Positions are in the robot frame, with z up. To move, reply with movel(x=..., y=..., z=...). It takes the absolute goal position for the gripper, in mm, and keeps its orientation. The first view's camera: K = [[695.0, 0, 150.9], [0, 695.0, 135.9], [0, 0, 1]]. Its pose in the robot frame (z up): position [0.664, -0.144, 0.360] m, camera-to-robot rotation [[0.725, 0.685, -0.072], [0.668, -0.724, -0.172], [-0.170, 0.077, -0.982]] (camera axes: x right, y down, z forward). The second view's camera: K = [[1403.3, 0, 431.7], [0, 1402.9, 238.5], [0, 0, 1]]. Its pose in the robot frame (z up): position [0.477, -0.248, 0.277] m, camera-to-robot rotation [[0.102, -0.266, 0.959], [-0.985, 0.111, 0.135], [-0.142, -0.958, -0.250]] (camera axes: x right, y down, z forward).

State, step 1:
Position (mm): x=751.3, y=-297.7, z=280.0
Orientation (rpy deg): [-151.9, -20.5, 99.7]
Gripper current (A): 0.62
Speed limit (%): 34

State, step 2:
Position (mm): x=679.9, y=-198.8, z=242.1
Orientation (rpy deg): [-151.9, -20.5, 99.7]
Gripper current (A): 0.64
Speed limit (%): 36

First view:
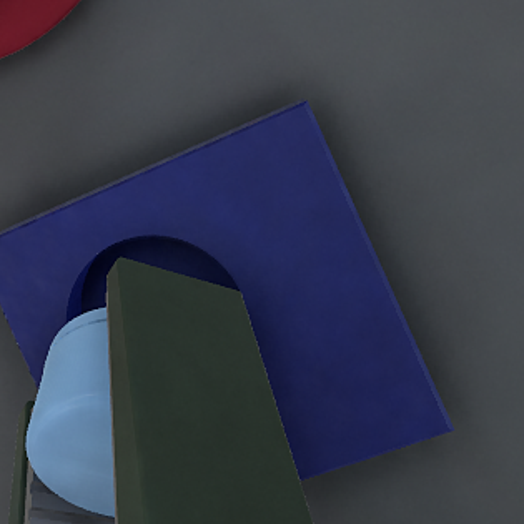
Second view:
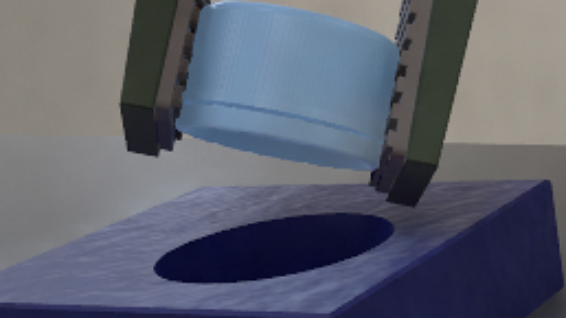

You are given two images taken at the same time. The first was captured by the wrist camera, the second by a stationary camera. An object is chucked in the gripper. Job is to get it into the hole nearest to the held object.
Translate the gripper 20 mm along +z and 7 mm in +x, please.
movel(x=686.9, y=-198.8, z=262.1)
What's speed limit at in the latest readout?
36%
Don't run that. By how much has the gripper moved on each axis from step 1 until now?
x=-71.4, y=98.9, z=-37.9
